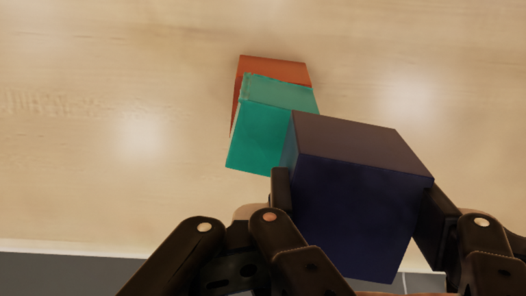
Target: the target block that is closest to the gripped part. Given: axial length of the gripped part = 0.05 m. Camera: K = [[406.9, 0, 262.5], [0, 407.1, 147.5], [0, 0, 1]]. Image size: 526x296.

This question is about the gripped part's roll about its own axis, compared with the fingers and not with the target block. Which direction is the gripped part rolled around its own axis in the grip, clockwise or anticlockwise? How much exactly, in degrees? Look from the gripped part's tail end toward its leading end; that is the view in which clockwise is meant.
Clockwise, 10°

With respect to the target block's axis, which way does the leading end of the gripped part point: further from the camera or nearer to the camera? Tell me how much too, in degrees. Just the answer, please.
Further, 5°

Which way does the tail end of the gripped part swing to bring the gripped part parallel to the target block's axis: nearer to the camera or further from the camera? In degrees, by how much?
Further, 5°

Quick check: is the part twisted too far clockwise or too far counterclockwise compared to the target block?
counterclockwise

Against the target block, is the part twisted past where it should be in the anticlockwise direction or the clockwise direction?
anticlockwise

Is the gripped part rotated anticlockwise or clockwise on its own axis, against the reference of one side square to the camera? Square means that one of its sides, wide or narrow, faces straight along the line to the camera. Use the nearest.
Clockwise

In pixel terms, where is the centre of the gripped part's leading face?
(330, 166)

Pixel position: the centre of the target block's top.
(270, 143)

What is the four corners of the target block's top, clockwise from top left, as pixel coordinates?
(239, 97), (322, 117), (298, 184), (222, 167)

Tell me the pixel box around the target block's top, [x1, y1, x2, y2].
[222, 97, 322, 184]

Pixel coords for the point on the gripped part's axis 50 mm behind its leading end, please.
(348, 225)

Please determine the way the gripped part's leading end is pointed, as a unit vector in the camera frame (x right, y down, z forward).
[0.02, -0.40, 0.92]

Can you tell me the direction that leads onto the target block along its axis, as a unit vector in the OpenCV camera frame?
[0.01, -0.47, 0.88]

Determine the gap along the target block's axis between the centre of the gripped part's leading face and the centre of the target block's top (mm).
32.6 mm

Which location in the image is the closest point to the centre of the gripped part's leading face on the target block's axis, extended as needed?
(270, 173)

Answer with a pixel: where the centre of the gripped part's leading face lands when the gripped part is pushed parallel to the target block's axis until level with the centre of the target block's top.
(322, 136)

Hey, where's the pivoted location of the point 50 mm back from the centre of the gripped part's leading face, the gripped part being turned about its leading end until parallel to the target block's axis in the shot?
(349, 233)
